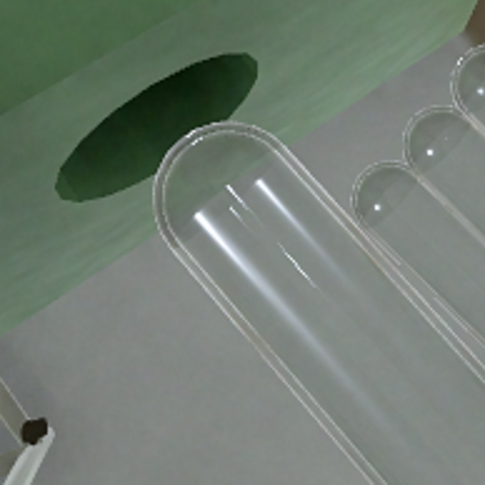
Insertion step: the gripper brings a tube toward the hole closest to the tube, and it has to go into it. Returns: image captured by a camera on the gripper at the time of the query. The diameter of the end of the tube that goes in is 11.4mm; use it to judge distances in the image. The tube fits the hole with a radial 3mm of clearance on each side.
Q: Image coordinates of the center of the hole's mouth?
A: (161, 129)
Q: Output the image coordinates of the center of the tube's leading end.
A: (179, 141)
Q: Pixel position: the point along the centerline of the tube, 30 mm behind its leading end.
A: (454, 452)
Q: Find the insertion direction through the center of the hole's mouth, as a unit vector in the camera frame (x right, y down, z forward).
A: [-0.59, -0.75, 0.31]
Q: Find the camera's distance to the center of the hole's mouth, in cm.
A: 7.1 cm
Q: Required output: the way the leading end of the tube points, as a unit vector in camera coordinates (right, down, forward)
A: [-0.68, -0.72, 0.18]
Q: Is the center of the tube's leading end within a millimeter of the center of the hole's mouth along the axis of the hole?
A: yes
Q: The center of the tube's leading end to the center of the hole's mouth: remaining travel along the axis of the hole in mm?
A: 1 mm
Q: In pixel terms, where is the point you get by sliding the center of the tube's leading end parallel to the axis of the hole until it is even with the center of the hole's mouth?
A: (174, 133)
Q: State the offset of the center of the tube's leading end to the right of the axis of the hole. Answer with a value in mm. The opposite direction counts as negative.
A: 1
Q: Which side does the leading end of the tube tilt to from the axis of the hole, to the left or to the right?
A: left
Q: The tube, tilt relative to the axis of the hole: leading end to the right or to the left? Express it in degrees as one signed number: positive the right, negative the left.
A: -7
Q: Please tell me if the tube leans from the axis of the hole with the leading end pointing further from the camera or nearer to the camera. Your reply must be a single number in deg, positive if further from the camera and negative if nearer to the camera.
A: -7
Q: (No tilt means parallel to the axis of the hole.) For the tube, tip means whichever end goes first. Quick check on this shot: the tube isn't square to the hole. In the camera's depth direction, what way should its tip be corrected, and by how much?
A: Away from the camera, 7°
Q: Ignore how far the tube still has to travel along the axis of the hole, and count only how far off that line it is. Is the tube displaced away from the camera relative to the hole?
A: Yes
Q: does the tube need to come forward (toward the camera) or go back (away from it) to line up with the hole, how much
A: forward, 2 mm
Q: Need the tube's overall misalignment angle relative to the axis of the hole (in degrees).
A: 9°
